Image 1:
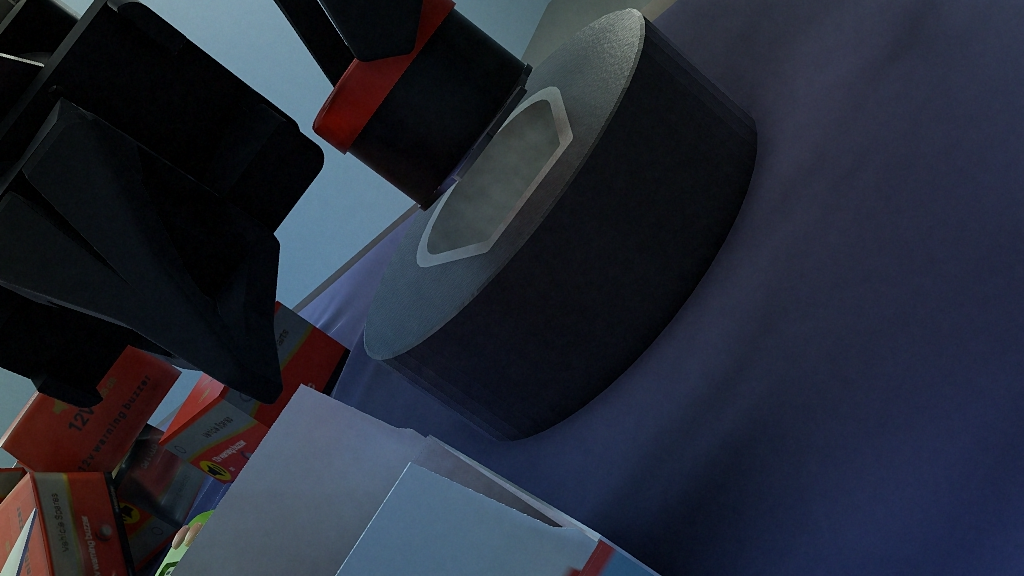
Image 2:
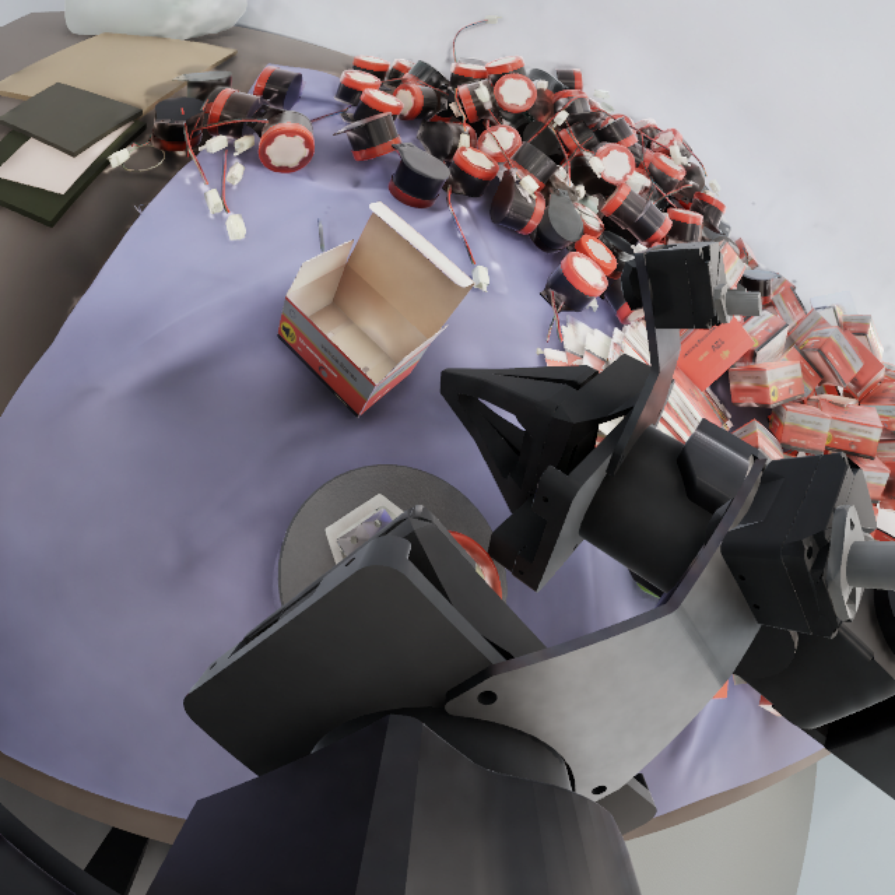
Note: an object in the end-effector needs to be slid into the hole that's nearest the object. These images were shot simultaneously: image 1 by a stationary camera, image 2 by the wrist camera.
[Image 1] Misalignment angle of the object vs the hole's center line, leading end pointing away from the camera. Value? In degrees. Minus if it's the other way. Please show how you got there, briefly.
If it were straight, the object would be seen about 78° from end-on
It's seen about 86° from end-on
Its rear end leans 86 - 78 = 8° further from the camera, so its leading end points nearer to the camera
So: -8
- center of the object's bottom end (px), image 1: (480, 138)
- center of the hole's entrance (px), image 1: (493, 179)
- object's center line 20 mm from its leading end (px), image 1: (421, 94)
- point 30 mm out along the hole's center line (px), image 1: (408, 112)
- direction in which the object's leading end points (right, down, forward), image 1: [0.79, 0.59, 0.18]
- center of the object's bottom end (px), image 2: (398, 582)
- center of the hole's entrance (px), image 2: (402, 578)
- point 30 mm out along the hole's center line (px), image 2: (425, 568)
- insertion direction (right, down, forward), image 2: [-0.42, 0.40, 0.82]
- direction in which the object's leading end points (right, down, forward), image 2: [-0.50, 0.29, 0.82]
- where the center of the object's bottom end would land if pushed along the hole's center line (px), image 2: (392, 585)
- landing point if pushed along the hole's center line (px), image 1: (507, 160)

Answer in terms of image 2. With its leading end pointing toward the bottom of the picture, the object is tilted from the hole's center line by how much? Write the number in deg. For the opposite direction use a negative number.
-7

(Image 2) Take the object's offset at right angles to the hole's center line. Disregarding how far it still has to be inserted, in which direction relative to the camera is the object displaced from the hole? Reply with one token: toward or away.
toward

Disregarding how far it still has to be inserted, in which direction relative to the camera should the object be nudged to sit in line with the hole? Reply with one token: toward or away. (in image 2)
away

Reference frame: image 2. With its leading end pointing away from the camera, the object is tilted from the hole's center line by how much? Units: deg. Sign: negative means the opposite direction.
-2

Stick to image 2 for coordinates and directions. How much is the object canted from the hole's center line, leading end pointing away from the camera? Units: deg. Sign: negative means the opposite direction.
-2
